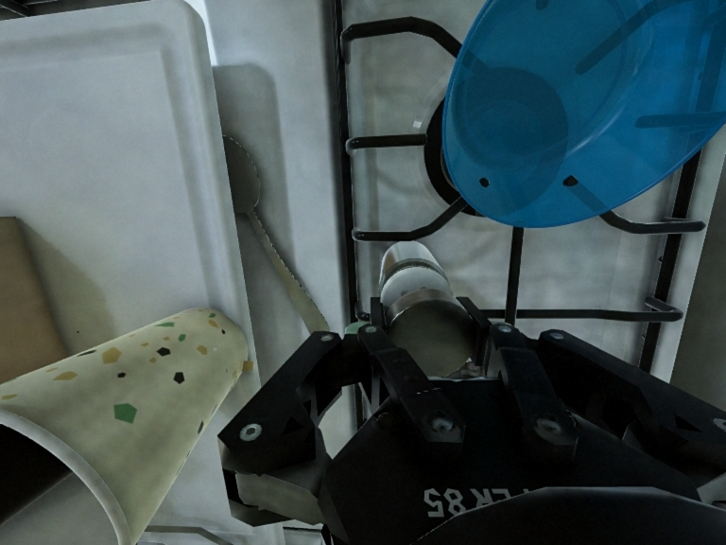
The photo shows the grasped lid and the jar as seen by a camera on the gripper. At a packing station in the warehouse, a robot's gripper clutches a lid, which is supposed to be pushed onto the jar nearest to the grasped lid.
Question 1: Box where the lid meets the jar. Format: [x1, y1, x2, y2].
[310, 230, 490, 410]
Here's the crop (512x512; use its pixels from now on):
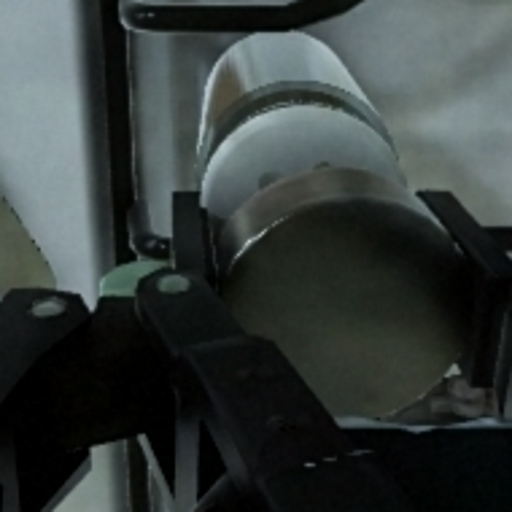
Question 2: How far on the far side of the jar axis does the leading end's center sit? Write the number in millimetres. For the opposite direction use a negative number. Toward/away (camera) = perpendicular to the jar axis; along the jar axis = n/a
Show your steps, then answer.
Leading end at [326, 276], jar at [304, 213]
Gap along the axis ≈ 6.5 mm
Pushed straight on, it lands at [323, 262]
Its miss has a component of 50.9 px away from the camera
Scale that way ≈ 4.95 px/mm
Offset = 50.9 / 4.95 = 10.3 mm
Final answer: +10.3
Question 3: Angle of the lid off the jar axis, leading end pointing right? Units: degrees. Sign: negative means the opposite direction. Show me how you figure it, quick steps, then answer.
Leading end at [326, 276]
10 mm back along its center line: [339, 306]
If it were straight, that would be at [333, 302]
The difference has a component of 5.3 px right
At about 5.95 px/mm, that's 5.3 / 5.95 = 0.9 mm
Its back end leans asin(0.9 / 10) = 5° that way, so its leading end points left
Final answer: -5
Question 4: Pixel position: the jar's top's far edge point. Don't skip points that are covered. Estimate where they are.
[326, 307]
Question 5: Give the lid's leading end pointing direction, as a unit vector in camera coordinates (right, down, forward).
[-0.01, -0.32, 0.95]
